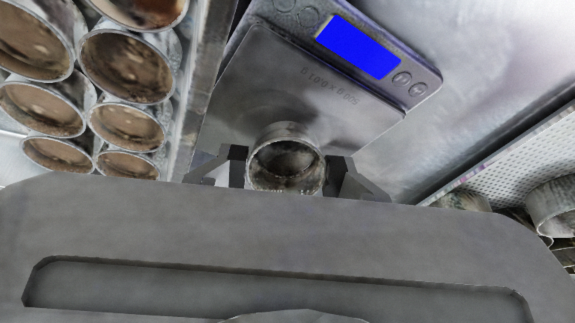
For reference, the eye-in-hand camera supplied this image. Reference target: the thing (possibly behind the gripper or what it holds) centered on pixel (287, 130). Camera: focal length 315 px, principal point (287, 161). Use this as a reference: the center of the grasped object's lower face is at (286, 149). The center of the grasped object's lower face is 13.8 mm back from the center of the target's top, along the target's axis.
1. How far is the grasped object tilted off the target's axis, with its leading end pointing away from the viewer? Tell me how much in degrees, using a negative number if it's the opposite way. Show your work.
Leading end at (286, 149)
20 mm back along its center line: (286, 169)
If it were straight, that would be at (284, 178)
The difference has a component of 7.1 px toward the viewer
At about 1.01 px/mm, that's 7.1 / 1.01 = 7.0 mm
Its back end leans asin(7.0 / 20) = 20° that way, so its leading end points away from the viewer
Answer: 20
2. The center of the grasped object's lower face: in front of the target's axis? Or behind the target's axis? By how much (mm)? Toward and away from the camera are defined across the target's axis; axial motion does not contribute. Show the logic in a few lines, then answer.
Leading end at (286, 149), target at (287, 130)
Gap along the axis ≈ 13.8 mm
Pushed straight on, it lands at (286, 131)
Its miss has a component of 0.9 px away from the viewer
Scale that way ≈ 1.08 px/mm
Offset = 0.9 / 1.08 = 0.8 mm
Answer: 0.8 mm behind
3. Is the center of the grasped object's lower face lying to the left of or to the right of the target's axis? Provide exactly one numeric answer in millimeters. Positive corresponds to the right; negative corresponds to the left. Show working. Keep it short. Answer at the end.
Leading end at (286, 149), target at (287, 130)
Gap along the axis ≈ 13.8 mm
Pushed straight on, it lands at (286, 131)
Its miss has a component of 0.4 px to the left
Scale that way ≈ 1.64 px/mm
Offset = 0.4 / 1.64 = 0.2 mm
Answer: -0.2
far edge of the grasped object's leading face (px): (285, 176)
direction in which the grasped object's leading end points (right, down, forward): [-0.01, -0.56, 0.83]
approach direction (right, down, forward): [0.03, -0.81, 0.58]
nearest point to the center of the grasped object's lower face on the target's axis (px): (286, 148)
